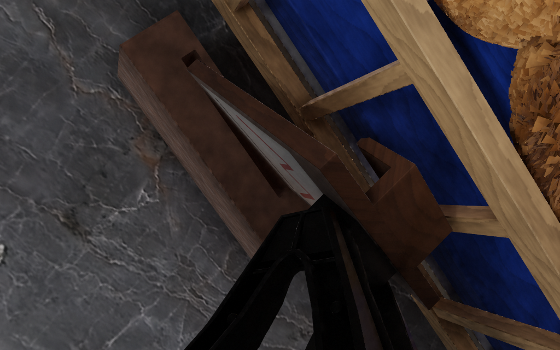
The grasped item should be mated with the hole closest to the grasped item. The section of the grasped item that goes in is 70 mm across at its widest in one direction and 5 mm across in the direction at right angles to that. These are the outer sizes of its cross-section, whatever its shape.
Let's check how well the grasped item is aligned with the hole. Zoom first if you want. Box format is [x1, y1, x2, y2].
[70, 0, 400, 330]
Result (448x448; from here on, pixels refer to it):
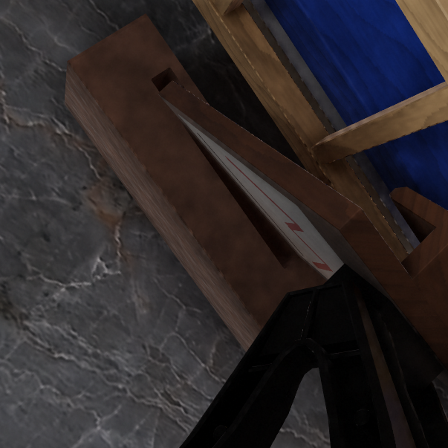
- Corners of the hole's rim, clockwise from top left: [150, 79], [169, 66], [301, 256], [284, 269]
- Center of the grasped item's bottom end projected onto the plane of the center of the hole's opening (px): [221, 187]
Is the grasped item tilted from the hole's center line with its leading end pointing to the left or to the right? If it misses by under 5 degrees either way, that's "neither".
Left
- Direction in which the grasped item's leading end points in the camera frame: [-0.48, -0.41, 0.78]
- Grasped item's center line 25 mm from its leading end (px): [285, 212]
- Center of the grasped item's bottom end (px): [242, 177]
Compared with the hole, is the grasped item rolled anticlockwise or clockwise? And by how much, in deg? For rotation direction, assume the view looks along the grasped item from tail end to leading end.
11 degrees anticlockwise
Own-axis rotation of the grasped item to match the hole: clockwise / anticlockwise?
Clockwise
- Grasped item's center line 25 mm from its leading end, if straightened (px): [269, 166]
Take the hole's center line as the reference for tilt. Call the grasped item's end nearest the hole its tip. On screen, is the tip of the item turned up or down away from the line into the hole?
up
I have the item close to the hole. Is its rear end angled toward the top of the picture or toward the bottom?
Bottom
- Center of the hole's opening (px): [228, 170]
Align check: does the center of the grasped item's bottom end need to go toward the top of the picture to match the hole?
Yes
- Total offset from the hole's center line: 6 mm
